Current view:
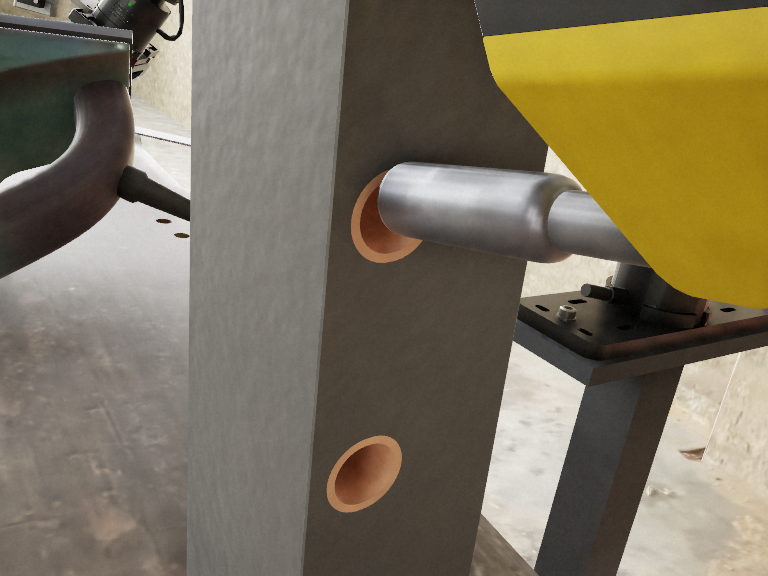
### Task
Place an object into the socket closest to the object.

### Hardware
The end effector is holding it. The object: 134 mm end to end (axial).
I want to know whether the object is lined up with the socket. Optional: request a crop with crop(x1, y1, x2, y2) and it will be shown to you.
crop(210, 60, 580, 430)
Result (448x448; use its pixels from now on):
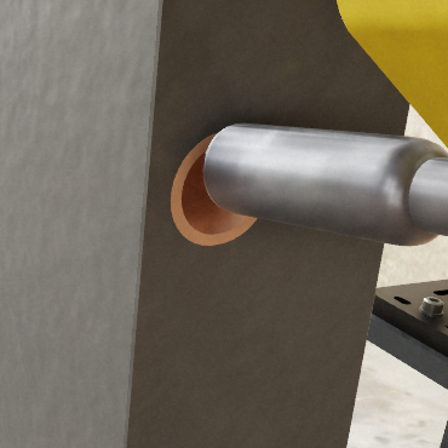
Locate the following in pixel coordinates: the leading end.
(235, 167)
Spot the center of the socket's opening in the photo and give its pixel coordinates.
(223, 188)
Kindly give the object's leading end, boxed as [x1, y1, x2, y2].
[199, 122, 269, 212]
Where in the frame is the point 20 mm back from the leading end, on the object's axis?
(326, 179)
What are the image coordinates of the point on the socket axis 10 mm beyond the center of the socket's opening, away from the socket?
(262, 209)
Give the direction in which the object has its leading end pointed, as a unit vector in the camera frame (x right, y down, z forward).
[-0.61, -0.17, 0.77]
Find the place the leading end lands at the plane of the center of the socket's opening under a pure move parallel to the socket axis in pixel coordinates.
(227, 163)
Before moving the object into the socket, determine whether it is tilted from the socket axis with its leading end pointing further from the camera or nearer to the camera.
Further
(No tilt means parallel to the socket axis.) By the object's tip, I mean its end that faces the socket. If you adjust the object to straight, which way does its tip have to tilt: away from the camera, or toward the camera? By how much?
Toward the camera, 4 degrees
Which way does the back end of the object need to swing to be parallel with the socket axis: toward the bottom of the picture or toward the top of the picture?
Down
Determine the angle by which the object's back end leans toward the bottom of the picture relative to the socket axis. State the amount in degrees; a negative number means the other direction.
-12
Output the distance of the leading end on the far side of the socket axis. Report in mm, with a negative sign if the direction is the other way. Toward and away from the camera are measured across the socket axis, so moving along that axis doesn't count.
-2
